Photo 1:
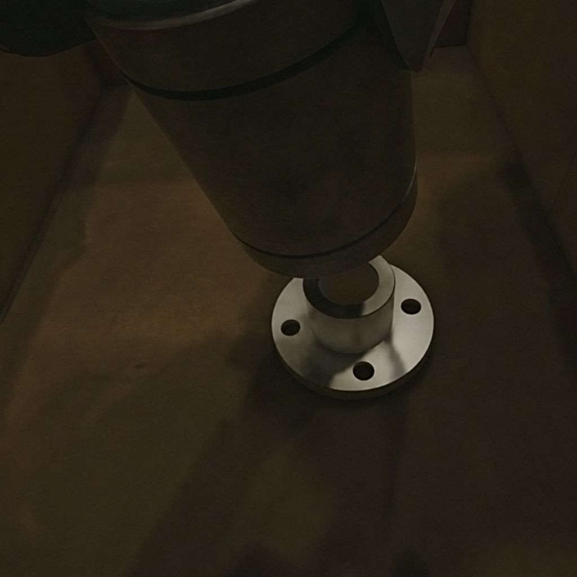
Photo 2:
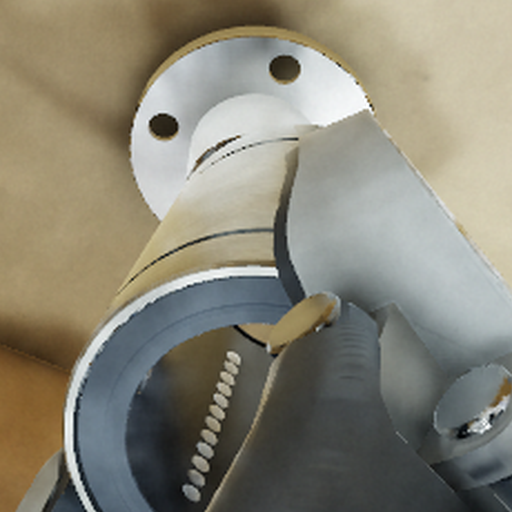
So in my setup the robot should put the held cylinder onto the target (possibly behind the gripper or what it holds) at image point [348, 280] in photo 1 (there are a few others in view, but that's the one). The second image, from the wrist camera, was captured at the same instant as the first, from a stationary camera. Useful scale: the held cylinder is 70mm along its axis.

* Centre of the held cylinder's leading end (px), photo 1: (320, 196)
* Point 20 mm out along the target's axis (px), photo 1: (345, 235)
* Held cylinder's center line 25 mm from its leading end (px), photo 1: (297, 129)
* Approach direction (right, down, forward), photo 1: [0.14, 0.61, 0.78]
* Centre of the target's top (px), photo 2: (254, 197)
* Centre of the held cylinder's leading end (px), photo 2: (304, 261)
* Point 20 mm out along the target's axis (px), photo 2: (253, 249)
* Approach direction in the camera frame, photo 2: [-0.02, -0.40, 0.92]
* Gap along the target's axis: 28.0 mm
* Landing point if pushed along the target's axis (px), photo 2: (300, 188)
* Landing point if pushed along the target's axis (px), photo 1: (327, 263)
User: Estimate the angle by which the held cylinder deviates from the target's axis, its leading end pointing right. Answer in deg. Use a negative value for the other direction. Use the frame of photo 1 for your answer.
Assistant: 8
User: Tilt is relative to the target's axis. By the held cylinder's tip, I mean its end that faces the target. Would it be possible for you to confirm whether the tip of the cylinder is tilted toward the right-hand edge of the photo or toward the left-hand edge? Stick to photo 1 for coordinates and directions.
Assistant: It is tilted toward the right-hand edge.
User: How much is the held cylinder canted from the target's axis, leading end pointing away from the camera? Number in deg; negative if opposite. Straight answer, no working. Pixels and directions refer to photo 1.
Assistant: 11
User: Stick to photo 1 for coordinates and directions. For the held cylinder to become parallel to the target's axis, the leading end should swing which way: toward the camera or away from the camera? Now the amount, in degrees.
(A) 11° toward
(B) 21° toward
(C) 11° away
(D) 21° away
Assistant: A
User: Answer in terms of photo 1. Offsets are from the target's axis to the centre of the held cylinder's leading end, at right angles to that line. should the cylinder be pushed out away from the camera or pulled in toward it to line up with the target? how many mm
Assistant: pulled in toward the camera, 7.6 mm
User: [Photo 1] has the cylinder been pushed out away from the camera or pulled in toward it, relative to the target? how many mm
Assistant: pushed out away from the camera, 7.6 mm
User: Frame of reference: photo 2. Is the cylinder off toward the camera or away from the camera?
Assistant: toward the camera
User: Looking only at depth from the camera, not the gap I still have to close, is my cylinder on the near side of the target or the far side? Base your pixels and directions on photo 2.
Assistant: It's on the near side.
